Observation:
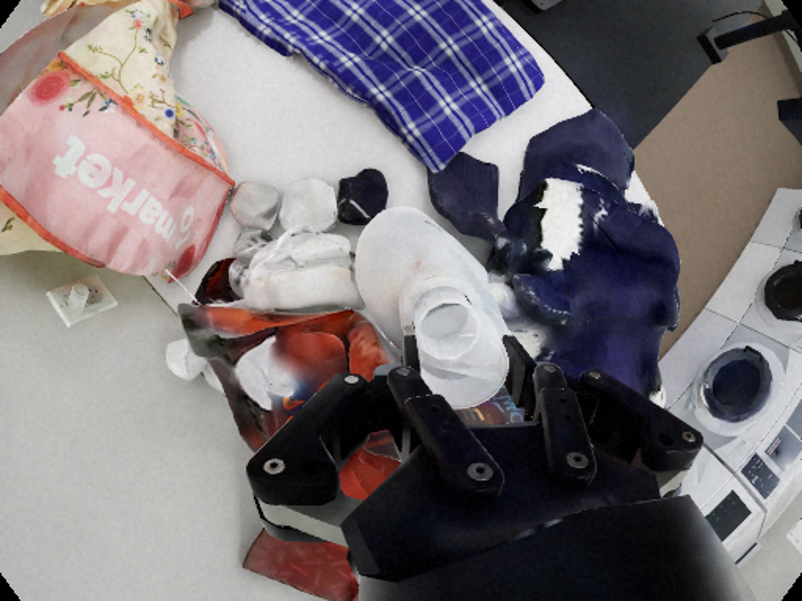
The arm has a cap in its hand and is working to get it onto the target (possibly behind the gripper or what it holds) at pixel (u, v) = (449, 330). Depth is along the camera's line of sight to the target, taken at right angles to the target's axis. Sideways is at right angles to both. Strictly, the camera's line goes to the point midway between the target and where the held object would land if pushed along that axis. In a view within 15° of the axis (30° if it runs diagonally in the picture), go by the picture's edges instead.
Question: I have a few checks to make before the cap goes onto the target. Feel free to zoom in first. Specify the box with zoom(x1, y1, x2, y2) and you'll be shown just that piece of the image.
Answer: zoom(360, 250, 520, 410)
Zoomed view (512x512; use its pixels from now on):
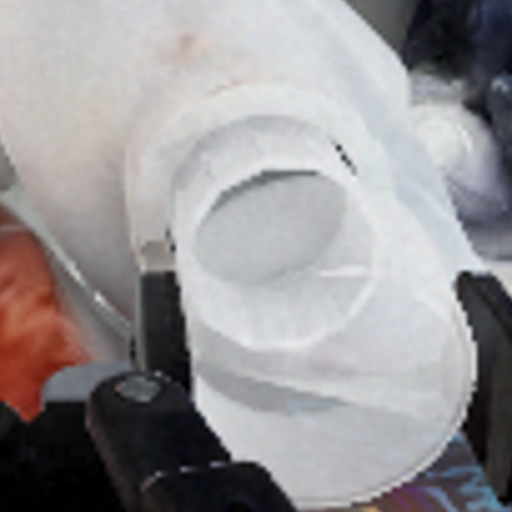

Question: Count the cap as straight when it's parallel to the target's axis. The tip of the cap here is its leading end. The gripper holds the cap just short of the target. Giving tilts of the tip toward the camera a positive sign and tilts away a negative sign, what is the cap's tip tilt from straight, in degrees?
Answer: +5.9°

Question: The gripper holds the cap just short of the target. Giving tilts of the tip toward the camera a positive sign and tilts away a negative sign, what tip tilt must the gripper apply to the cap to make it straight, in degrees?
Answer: -5.9°

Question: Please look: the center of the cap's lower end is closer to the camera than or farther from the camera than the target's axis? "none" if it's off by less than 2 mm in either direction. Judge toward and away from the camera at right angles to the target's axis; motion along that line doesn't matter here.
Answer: Closer

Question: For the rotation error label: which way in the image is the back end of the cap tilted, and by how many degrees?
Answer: Left, 3.9°

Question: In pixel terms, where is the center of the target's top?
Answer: [284, 257]

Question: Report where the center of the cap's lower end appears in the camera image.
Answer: [306, 305]

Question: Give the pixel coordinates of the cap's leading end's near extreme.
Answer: [253, 188]

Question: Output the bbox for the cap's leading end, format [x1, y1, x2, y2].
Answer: [166, 176, 442, 418]

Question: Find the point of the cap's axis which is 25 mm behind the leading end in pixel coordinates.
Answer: [331, 393]

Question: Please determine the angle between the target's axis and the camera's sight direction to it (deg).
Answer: 23.1°

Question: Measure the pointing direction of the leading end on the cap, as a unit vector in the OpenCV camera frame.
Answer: [0.00, -0.39, 0.92]

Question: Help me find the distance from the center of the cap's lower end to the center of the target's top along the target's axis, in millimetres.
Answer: 30.4 mm

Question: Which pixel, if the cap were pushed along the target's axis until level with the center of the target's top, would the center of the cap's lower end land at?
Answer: [278, 240]

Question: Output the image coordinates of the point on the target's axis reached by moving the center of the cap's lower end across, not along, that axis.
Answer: [313, 323]
